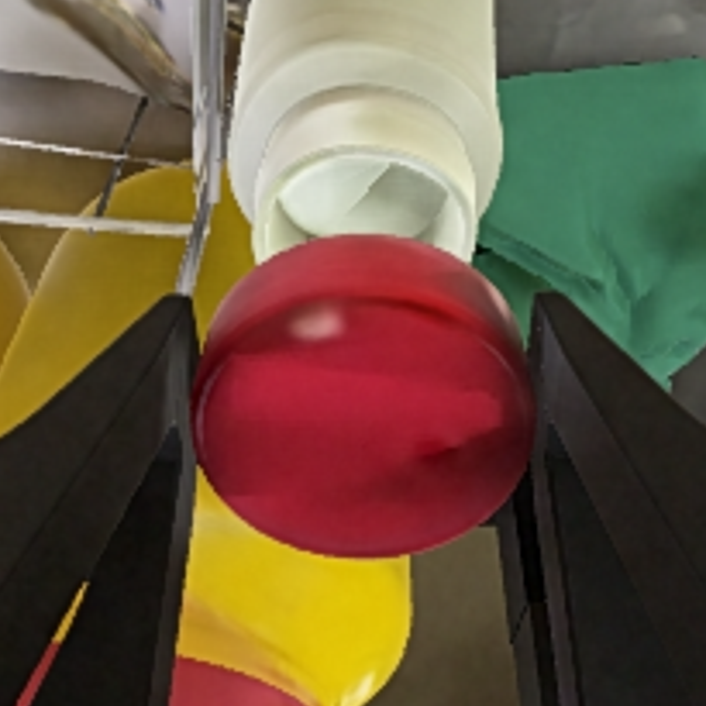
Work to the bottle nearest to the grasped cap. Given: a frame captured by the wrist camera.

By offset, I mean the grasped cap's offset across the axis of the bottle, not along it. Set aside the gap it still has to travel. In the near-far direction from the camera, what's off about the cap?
It's too near the camera.

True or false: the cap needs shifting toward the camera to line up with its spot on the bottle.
False

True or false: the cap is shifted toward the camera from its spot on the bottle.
True

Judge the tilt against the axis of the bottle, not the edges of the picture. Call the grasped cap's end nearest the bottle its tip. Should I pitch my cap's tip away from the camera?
No.
